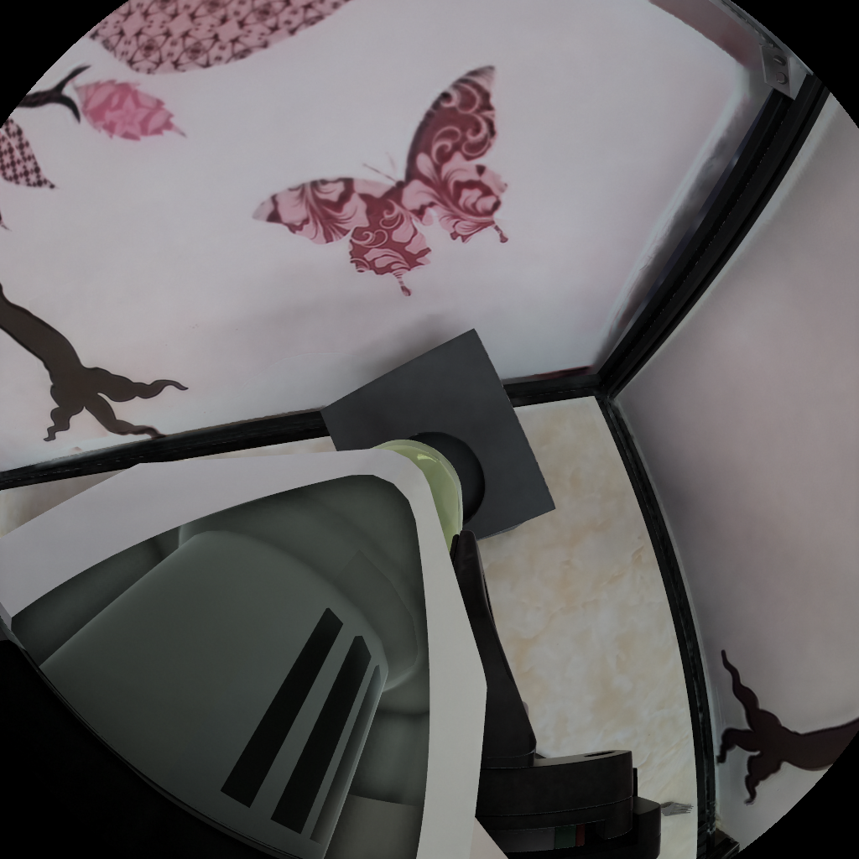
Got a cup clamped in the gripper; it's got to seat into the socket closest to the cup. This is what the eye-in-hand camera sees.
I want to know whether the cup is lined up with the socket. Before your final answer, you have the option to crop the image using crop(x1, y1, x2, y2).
crop(350, 390, 550, 590)
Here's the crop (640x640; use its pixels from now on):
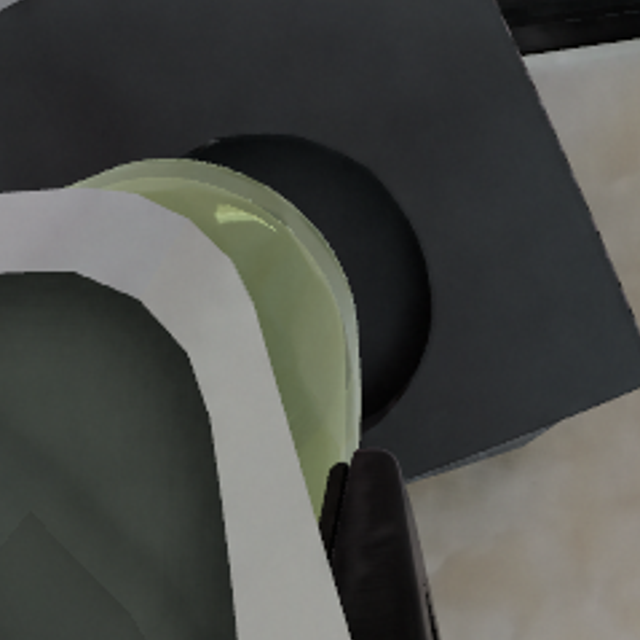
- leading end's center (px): (187, 321)
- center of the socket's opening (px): (265, 299)
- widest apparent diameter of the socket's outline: 333 px
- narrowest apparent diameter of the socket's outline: 312 px
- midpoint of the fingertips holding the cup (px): (310, 500)
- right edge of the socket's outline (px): (432, 307)
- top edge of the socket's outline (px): (265, 131)
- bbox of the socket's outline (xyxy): [109, 134, 431, 455]
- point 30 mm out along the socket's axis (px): (223, 335)
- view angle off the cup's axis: 30°
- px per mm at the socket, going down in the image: 4.9
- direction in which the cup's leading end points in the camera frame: [0.22, -0.27, 0.94]
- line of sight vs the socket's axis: 19°
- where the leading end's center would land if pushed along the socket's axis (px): (228, 290)
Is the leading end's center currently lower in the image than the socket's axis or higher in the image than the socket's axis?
higher
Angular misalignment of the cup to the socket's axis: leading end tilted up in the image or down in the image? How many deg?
12° up
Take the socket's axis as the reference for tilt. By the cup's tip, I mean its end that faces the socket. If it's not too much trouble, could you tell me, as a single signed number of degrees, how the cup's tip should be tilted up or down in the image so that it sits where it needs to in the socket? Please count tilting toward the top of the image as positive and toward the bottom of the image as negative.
-12°
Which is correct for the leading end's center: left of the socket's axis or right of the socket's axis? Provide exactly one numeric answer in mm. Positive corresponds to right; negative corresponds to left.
-7.6
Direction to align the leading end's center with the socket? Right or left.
right
